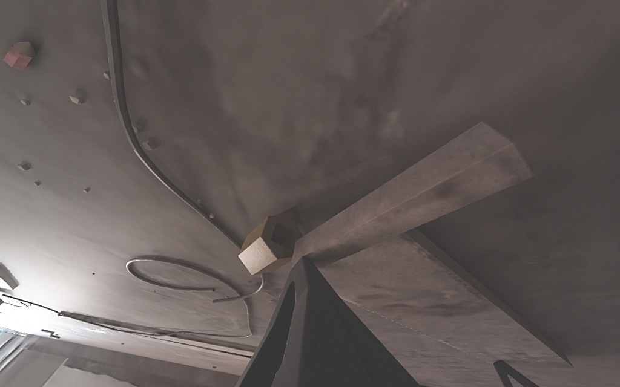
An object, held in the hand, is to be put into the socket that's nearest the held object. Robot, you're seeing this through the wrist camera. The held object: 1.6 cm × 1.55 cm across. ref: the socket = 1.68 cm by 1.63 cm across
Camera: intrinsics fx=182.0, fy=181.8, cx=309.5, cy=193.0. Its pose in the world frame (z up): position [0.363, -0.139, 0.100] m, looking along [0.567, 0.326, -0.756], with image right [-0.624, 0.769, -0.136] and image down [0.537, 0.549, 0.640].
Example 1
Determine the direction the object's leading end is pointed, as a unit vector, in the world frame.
[1.00, 0.01, -0.03]
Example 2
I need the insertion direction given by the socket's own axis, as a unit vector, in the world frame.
[1.00, 0.00, 0.00]
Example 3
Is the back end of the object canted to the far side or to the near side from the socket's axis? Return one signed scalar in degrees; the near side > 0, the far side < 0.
1.6
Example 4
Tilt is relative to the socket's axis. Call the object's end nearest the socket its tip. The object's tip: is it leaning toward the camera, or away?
away
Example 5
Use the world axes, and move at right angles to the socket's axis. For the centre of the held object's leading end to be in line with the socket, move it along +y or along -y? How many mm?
-y, 13 mm
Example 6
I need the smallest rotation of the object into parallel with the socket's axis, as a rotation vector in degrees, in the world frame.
[0, -2, 0]
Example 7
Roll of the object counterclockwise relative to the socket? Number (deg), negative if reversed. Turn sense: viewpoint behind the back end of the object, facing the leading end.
0.0
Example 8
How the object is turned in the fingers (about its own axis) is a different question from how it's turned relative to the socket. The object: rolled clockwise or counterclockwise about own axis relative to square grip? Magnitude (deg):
counterclockwise, 1.1°
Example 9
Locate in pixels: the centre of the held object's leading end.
(303, 256)
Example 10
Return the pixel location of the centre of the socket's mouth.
(283, 235)
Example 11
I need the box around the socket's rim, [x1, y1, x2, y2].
[270, 221, 295, 250]
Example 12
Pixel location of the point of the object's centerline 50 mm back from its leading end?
(363, 224)
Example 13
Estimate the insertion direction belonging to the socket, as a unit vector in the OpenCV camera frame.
[-0.62, 0.54, 0.57]
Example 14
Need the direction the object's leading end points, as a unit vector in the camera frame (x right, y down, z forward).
[-0.61, 0.52, 0.59]
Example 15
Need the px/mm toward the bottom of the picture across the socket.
1.4
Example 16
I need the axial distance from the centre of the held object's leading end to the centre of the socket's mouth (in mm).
10 mm
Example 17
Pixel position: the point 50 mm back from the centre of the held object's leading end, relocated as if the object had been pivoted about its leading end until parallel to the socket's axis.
(363, 222)
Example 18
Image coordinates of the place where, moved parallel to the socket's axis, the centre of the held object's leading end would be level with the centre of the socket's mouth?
(294, 261)
